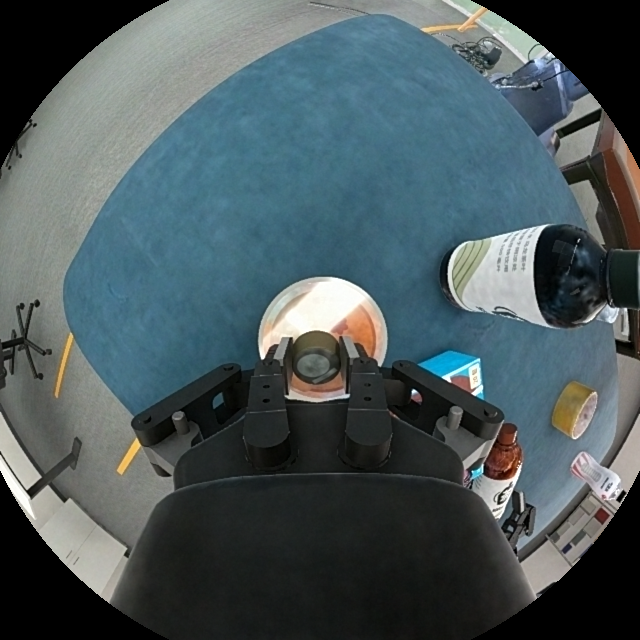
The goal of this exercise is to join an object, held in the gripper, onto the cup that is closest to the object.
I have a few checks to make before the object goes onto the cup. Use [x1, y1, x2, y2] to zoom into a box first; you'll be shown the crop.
[170, 190, 460, 480]
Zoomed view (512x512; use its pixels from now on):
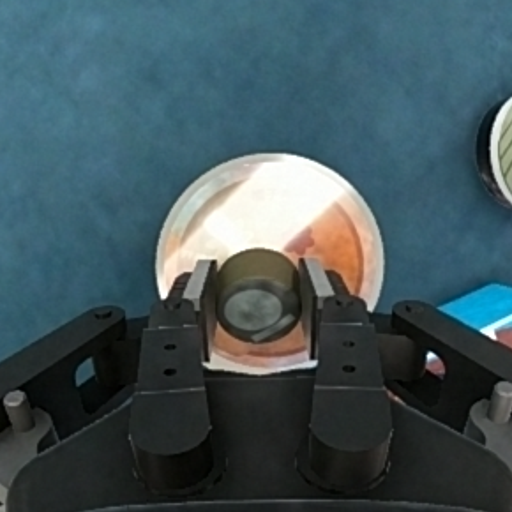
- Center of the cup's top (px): (269, 275)
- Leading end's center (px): (258, 283)
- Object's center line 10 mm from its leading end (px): (258, 299)
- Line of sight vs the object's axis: 36°
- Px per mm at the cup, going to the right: 2.5
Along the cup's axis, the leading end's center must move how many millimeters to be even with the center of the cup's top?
Hard to tell from nearly end-on: about 2 to 20 mm. A side view would help.
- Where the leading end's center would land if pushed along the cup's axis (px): (257, 275)
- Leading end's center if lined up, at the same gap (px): (270, 283)
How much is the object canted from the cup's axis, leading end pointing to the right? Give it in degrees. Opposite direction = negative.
0
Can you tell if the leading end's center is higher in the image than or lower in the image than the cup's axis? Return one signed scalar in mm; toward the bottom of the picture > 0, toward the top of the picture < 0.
-0.1
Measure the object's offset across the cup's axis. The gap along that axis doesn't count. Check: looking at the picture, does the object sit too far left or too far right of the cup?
Too far left
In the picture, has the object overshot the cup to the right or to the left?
It has overshot to the left.
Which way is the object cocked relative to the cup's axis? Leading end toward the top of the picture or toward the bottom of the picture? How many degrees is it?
Up, 20°
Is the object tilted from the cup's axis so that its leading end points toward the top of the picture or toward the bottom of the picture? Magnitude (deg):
Up, 20°
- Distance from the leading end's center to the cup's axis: 4.6 mm
